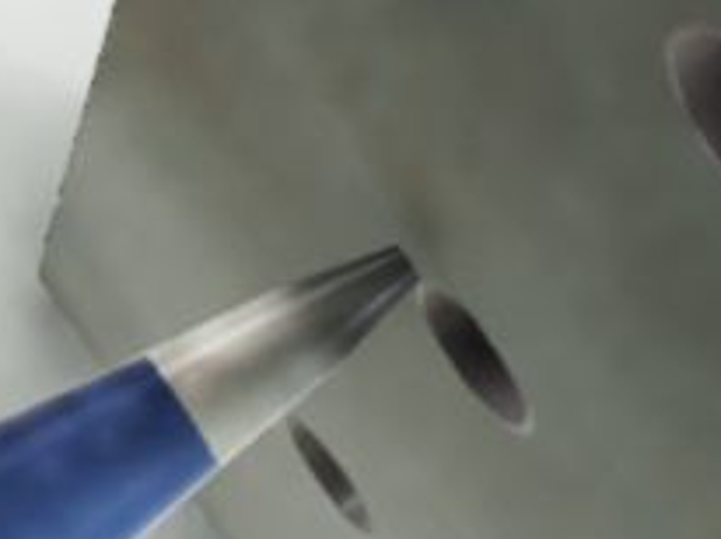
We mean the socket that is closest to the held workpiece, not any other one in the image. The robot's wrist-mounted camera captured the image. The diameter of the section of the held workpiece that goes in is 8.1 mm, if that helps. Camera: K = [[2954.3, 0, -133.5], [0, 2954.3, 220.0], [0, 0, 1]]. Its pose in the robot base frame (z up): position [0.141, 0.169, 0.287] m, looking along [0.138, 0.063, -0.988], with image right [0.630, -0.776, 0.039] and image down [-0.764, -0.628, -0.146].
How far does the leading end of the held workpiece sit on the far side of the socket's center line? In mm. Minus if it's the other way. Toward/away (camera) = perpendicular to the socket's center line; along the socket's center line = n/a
-5.5
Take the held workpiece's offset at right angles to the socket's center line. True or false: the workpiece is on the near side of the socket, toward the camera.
True
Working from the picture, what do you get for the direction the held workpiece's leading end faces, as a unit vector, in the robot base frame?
[0.94, -0.30, 0.12]
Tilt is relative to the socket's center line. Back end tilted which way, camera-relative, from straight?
Away from the camera.
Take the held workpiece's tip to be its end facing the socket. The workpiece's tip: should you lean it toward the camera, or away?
away
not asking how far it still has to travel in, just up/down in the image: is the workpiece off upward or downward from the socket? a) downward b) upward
b
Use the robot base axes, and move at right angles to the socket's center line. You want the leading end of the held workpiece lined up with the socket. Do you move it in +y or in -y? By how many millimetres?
-y, 6.4 mm
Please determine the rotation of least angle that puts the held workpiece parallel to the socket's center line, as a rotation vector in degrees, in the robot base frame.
[2, 7, 1]
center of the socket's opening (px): (474, 358)
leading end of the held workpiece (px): (407, 262)
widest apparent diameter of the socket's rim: 167 px
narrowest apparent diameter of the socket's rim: 42 px
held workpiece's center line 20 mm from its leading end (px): (106, 459)
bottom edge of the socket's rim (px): (522, 426)
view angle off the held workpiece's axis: 82°
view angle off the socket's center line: 75°
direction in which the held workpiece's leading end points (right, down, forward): [0.84, -0.55, -0.01]
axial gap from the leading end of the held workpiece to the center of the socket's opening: 1.4 mm
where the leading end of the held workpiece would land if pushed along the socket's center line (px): (427, 248)
